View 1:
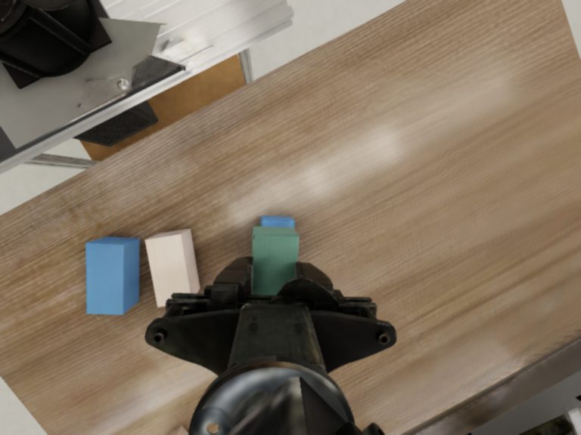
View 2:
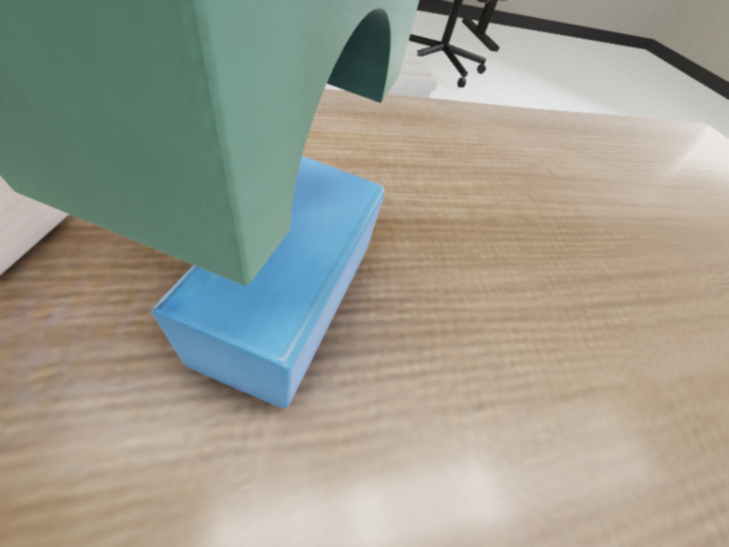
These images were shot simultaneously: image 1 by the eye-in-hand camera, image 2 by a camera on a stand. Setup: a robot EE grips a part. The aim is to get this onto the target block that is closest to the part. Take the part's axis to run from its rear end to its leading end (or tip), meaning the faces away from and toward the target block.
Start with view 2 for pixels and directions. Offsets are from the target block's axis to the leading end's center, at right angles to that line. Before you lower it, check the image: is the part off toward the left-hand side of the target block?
Yes
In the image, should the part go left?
No
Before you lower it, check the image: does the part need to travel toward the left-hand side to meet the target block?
No
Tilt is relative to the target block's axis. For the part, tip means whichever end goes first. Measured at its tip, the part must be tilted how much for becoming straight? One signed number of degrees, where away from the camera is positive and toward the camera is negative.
-2°
